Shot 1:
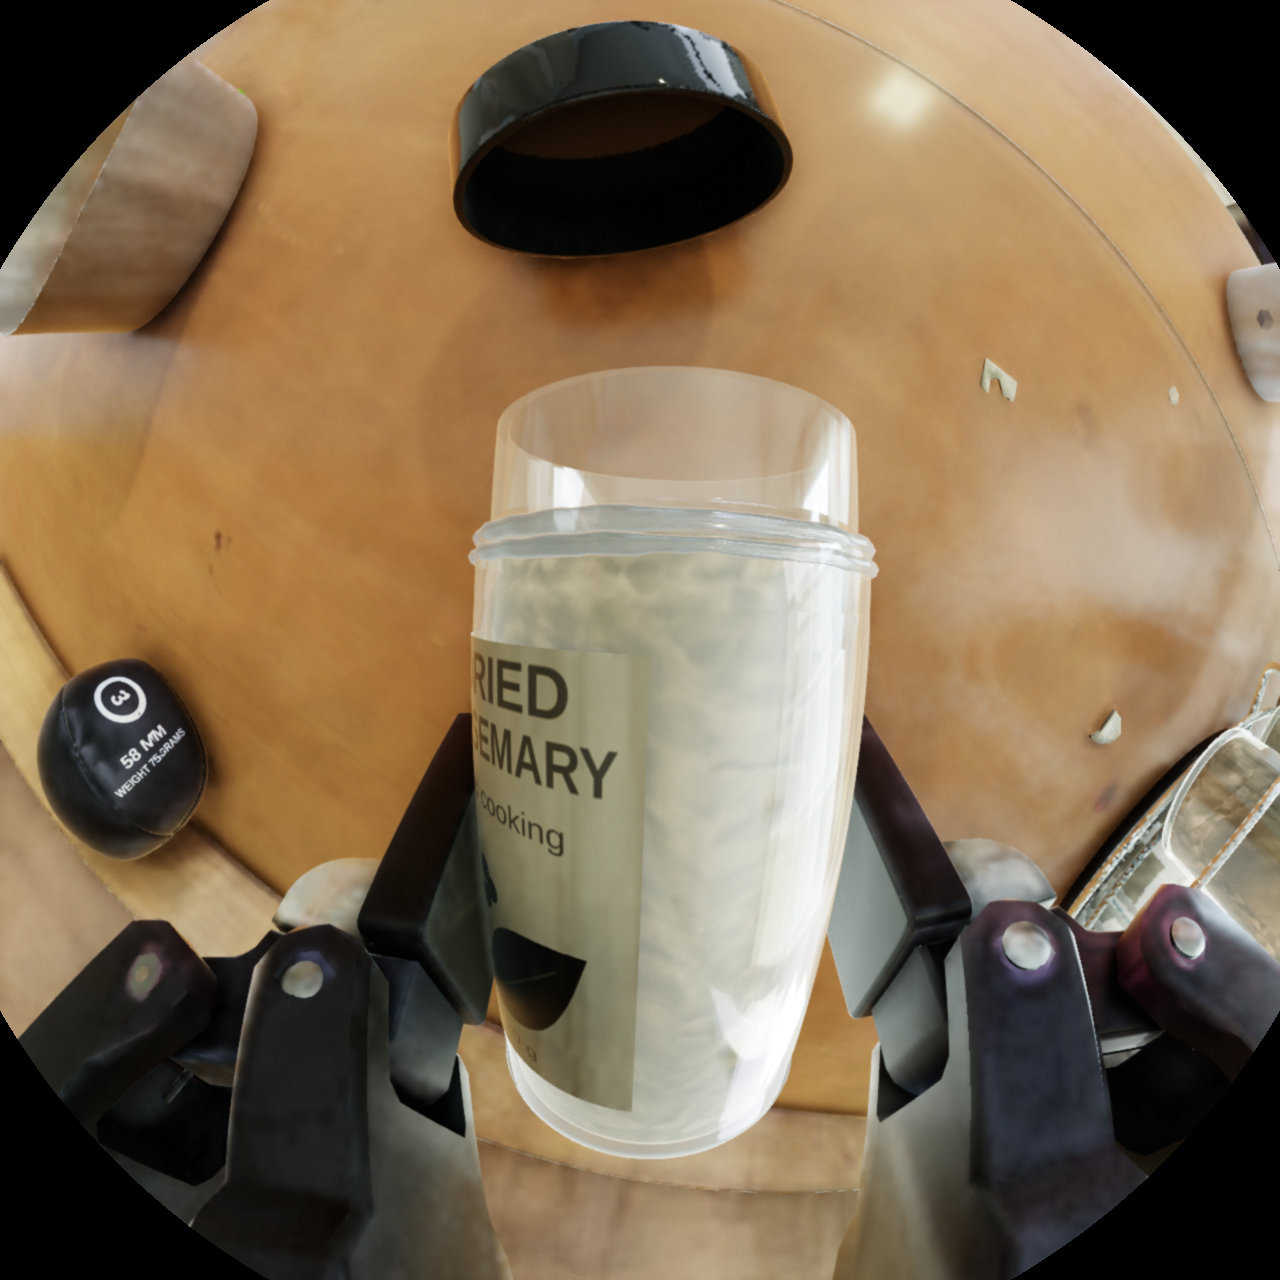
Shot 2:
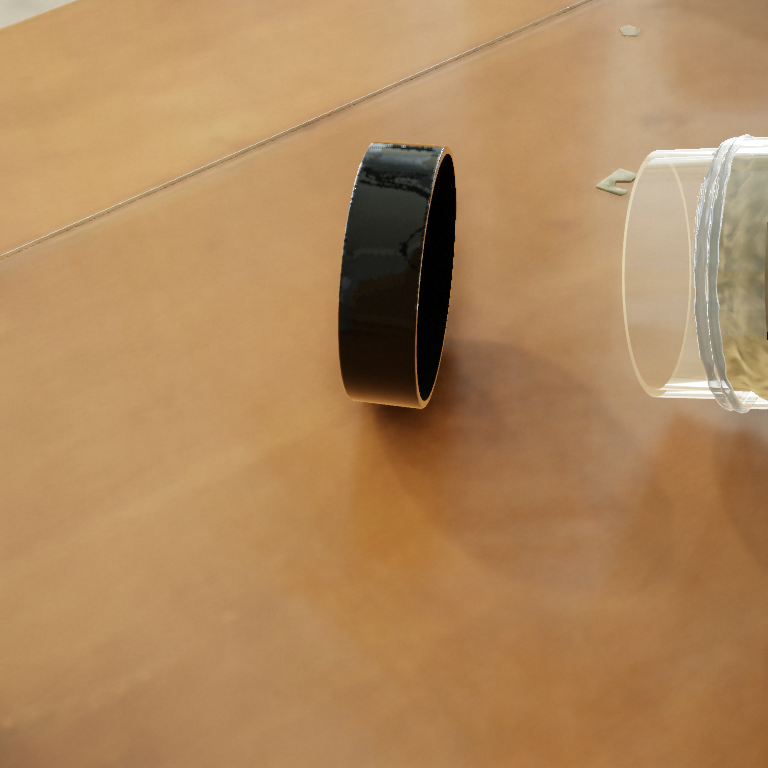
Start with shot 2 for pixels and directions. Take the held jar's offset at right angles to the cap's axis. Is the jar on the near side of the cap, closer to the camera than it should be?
Yes
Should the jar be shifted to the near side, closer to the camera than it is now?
No
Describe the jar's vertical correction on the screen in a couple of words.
Move it down
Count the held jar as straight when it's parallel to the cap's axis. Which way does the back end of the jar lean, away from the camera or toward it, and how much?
Toward the camera, 17 degrees.
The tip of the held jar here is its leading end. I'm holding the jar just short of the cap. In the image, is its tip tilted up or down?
Down
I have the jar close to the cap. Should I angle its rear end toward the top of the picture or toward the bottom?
Bottom
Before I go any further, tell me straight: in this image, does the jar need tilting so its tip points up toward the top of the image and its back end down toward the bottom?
Yes
